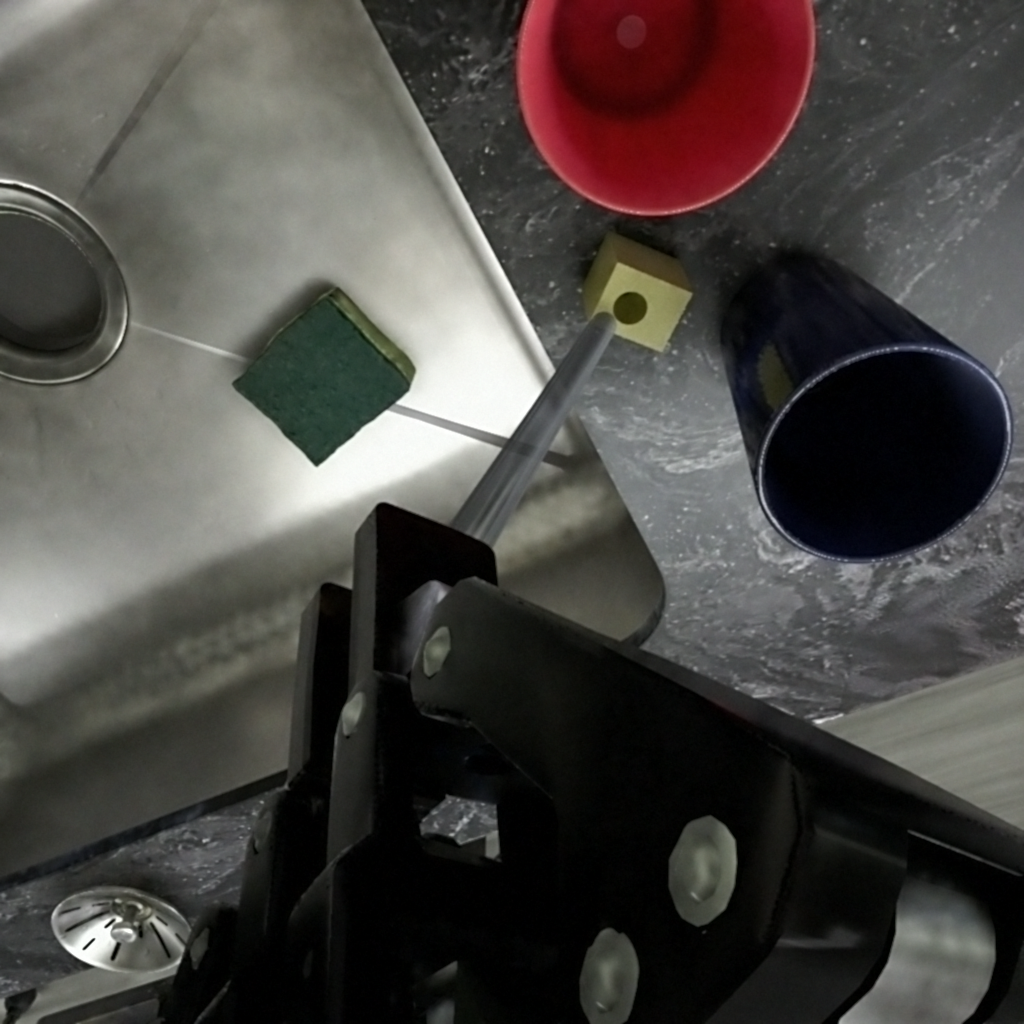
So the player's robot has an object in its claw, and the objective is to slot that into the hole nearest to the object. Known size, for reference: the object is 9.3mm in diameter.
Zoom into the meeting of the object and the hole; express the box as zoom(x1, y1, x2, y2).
zoom(530, 260, 680, 410)
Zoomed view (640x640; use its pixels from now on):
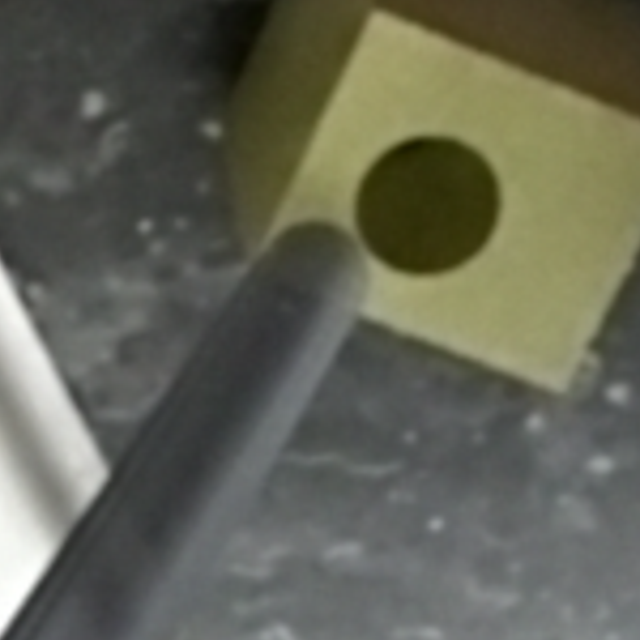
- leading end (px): (314, 275)
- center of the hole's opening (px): (427, 206)
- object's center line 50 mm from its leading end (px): (216, 433)
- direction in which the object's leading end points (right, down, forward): [0.23, -0.40, 0.89]
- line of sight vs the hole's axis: 21.3°
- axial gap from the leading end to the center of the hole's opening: 2 mm
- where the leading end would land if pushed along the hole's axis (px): (312, 265)
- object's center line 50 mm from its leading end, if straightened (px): (369, 530)
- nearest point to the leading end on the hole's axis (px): (430, 216)
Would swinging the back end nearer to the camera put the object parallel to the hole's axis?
no
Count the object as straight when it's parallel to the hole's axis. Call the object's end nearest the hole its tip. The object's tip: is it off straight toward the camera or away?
Away, by 11.4°.
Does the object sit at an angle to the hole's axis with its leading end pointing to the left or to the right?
right
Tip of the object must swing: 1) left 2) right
1
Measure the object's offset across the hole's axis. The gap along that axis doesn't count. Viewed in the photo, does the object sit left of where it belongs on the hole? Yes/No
Yes
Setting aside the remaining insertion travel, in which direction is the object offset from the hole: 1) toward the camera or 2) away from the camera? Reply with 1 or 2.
2
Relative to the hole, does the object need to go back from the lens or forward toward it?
Forward toward the lens, 2 mm.
